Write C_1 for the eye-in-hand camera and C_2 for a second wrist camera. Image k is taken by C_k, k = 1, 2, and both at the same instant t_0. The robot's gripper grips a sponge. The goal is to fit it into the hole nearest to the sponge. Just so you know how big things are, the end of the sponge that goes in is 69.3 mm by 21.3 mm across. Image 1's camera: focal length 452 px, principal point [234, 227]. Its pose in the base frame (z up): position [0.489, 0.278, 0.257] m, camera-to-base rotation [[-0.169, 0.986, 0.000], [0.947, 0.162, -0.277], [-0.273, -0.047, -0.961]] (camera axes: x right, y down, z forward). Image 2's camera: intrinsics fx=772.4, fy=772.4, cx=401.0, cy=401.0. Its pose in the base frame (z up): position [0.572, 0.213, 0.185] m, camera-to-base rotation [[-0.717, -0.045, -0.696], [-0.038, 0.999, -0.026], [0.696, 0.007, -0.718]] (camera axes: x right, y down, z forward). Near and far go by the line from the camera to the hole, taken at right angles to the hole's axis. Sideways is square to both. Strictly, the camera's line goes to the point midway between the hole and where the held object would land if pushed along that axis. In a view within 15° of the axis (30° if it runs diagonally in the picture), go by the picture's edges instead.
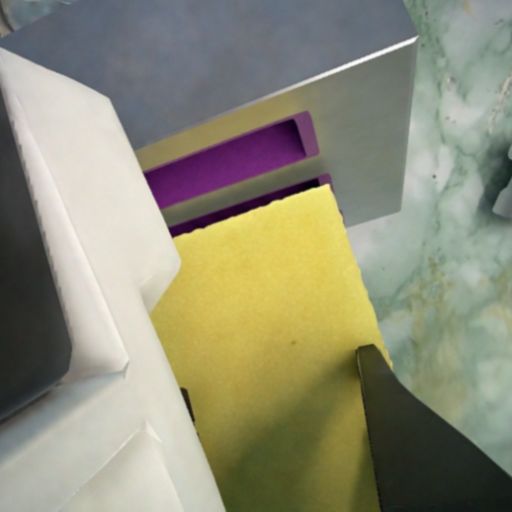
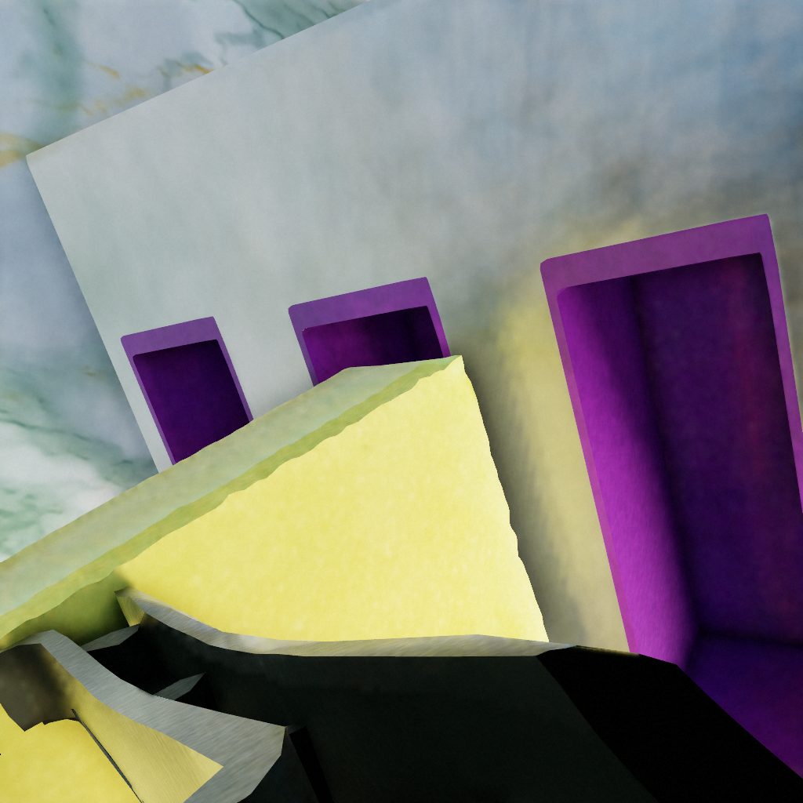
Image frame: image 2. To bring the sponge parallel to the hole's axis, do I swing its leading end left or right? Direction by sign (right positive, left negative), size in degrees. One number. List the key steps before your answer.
Leading end at [478, 579]
10 mm back along its center line: [434, 621]
If it were straight, that would be at [446, 623]
The difference has a component of 10.1 px left
At about 7.68 px/mm, that's 10.1 / 7.68 = 1.3 mm
Its back end leans asin(1.3 / 10) = 7° that way, so its leading end points right
Final answer: -7
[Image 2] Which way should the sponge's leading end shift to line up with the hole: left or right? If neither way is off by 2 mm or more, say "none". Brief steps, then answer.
Leading end at [478, 579], hole at [430, 537]
Gap along the axis ≈ 4.0 mm
Pushed straight in, it lands at [489, 563]
Its miss has a component of 62.4 px right
Scale that way ≈ 6.83 px/mm
Offset = 62.4 / 6.83 = 9.1 mm
Final answer: Left
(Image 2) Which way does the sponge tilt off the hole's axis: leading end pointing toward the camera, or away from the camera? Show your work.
If it were straight, the sponge would be seen about 46° from end-on
It's seen about 54° from end-on
Its back end leans 54 - 46 = 8° away from the camera, so its leading end points toward the camera
Final answer: Toward
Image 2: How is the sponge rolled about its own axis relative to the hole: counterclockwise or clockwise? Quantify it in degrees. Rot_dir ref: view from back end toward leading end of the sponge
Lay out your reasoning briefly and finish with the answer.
Across its leading end, its midline runs from [406, 357] to [538, 764]
Matched to the hole, that would run from [410, 356] to [534, 762]
So it's rolled about 1° counterclockwise
Final answer: Counterclockwise, 1 deg
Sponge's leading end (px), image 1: [230, 221]
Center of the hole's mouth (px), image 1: [225, 221]
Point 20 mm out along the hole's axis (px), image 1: [237, 275]
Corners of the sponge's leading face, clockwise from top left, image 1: [124, 252], [328, 182], [333, 191], [153, 252]
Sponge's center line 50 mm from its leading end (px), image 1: [275, 372]
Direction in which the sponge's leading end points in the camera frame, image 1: [-0.29, -0.95, 0.13]
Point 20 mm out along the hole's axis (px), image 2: [359, 619]
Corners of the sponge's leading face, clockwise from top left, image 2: [353, 360], [468, 353], [597, 788], [485, 742]
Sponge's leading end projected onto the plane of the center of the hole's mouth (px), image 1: [227, 210]
